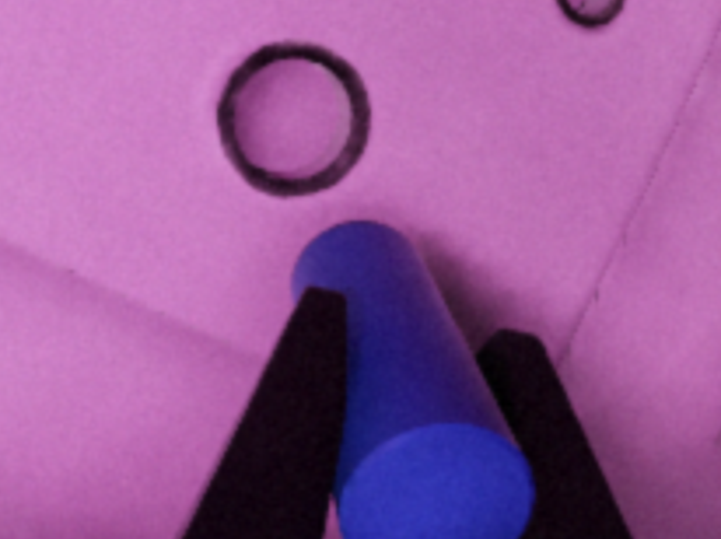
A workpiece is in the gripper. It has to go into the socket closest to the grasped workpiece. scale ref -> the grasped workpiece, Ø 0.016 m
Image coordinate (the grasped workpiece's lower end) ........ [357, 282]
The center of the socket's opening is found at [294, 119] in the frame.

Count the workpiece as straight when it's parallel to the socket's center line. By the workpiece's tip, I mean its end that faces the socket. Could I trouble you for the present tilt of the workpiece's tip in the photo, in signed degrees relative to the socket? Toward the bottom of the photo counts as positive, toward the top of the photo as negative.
-8°
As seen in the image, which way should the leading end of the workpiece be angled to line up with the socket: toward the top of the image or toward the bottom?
bottom
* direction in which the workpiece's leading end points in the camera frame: [-0.06, -0.18, 0.98]
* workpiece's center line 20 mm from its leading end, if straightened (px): [411, 329]
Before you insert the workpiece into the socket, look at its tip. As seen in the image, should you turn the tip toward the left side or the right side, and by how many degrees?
The left side, 8 degrees
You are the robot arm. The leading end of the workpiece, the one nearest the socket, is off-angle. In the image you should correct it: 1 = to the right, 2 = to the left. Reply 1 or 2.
2
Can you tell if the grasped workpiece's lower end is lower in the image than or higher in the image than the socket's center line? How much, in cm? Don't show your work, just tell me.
lower, 1.63 cm
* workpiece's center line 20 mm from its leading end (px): [383, 355]
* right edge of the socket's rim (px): [353, 118]
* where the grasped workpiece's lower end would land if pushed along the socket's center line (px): [302, 233]
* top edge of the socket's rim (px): [294, 58]
